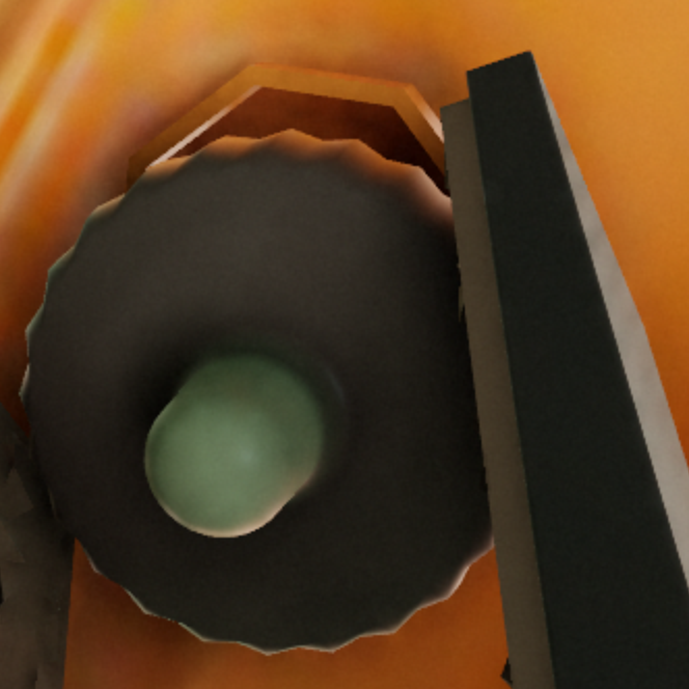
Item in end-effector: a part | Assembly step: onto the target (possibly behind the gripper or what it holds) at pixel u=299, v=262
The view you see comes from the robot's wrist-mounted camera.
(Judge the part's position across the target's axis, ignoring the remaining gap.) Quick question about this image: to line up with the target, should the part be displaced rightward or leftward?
It should be displaced leftward.
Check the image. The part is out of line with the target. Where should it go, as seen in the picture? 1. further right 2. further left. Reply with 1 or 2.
2
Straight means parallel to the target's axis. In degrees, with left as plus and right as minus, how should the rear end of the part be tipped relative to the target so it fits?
-3°
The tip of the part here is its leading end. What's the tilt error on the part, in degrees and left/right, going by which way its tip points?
3° right
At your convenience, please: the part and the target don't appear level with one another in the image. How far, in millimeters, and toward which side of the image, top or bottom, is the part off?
Toward the bottom, 6.9 mm
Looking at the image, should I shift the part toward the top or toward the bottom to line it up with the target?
Shift it toward the top of the image.
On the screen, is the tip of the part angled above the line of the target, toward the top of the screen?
Yes
